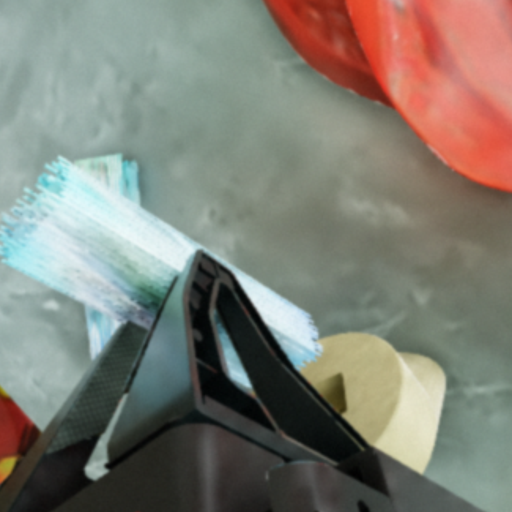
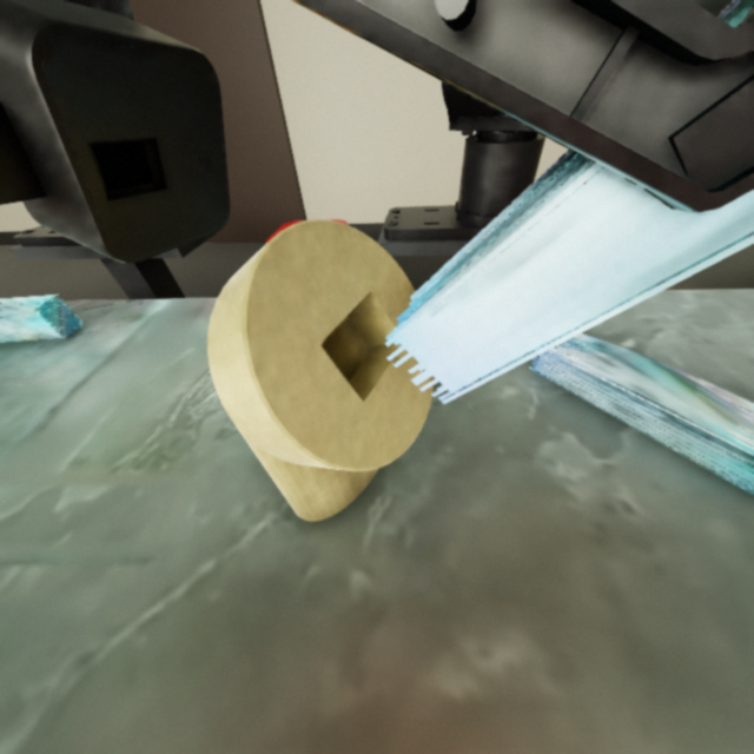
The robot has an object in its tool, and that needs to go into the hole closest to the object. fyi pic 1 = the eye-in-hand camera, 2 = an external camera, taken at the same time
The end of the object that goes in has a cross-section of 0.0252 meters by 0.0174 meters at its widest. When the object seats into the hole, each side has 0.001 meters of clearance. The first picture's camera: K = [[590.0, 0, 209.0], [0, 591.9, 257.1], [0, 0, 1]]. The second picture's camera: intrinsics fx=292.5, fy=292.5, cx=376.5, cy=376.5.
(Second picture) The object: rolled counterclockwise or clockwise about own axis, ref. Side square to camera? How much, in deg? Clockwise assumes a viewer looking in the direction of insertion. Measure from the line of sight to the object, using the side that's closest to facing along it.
counterclockwise, 17°

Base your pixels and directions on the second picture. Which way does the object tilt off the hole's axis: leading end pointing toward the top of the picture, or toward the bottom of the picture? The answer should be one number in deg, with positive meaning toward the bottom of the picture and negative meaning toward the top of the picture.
19

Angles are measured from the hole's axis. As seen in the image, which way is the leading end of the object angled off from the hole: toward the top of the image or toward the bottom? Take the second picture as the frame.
bottom

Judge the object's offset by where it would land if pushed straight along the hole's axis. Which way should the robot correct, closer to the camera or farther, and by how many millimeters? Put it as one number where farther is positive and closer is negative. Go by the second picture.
+4.1 mm

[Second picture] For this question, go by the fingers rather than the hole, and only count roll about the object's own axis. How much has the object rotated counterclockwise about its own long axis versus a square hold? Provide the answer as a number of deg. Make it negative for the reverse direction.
0

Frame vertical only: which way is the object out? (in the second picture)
Toward the bottom

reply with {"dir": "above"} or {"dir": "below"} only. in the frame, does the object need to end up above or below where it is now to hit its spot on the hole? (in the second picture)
{"dir": "above"}
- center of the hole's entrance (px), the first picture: (310, 406)
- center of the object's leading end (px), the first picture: (290, 357)
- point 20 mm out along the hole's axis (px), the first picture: (276, 368)
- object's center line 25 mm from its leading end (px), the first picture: (237, 327)
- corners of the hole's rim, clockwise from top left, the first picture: (276, 403), (342, 370), (348, 411), (276, 444)
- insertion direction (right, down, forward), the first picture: [0.61, 0.72, 0.34]
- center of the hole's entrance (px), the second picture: (368, 343)
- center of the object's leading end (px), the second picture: (423, 345)
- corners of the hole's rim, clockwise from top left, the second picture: (371, 289), (404, 342), (364, 402), (319, 345)
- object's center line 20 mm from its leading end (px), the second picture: (501, 286)
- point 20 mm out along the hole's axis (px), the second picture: (428, 325)
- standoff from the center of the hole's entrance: 19.8 mm
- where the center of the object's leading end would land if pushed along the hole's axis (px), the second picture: (362, 360)
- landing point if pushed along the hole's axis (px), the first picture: (323, 396)

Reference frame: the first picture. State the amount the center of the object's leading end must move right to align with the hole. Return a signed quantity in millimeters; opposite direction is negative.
-5.7

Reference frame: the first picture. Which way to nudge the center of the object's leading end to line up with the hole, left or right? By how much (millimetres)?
left, 5.7 mm

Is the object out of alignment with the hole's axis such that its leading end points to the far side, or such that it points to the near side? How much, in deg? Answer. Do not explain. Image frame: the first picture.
far side, 12°

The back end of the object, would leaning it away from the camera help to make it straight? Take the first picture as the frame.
Yes

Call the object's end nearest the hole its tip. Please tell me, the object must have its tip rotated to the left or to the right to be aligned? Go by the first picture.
To the left.
